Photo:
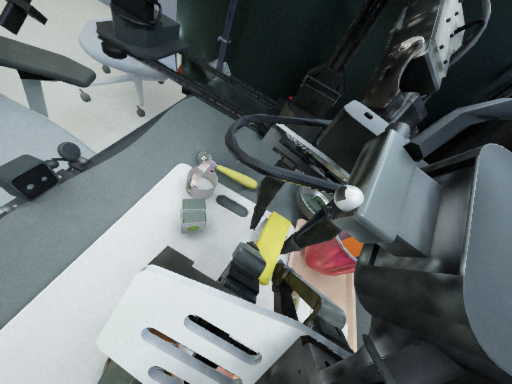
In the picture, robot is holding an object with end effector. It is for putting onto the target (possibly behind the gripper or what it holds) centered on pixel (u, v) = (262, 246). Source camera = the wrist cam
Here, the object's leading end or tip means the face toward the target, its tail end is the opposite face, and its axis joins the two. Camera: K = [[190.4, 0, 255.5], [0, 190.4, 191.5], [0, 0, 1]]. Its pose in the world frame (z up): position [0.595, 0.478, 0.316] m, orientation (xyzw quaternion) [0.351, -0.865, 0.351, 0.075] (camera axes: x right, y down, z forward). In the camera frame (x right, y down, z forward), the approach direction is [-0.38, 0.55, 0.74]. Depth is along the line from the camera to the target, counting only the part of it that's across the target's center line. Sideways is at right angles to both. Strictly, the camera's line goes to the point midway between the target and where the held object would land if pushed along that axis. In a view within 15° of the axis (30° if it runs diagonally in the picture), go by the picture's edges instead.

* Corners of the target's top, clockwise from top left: (266, 216), (289, 236), (258, 284), (230, 257)
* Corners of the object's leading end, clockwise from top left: (269, 214), (286, 225), (263, 286), (242, 273)
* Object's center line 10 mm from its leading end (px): (271, 244)
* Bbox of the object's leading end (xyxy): [242, 214, 286, 286]
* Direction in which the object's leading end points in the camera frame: [-0.40, 0.47, 0.78]
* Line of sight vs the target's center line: 31.6 deg
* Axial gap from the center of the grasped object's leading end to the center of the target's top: 10 mm
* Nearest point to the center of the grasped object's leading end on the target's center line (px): (266, 243)
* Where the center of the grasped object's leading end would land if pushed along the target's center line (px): (263, 249)

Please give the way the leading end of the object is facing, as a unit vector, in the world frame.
[0.08, -0.06, -1.00]

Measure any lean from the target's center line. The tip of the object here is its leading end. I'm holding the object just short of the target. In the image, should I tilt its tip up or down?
Down

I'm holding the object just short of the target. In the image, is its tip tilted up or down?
Up

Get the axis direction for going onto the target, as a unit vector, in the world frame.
[0.00, 0.00, -1.00]

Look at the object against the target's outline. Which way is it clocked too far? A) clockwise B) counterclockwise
B

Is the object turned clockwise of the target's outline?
No.

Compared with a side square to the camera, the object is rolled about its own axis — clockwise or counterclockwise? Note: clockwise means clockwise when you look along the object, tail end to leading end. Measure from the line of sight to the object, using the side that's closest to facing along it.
Counterclockwise

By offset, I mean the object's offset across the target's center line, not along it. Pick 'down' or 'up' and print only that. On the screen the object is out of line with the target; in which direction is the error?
down

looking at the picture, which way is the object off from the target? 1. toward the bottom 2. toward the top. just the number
1

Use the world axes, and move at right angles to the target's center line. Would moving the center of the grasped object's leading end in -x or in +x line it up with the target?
+x

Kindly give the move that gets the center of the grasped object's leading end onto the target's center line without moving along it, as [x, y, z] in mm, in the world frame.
[2.4, -2.7, 0.0]

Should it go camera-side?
No.
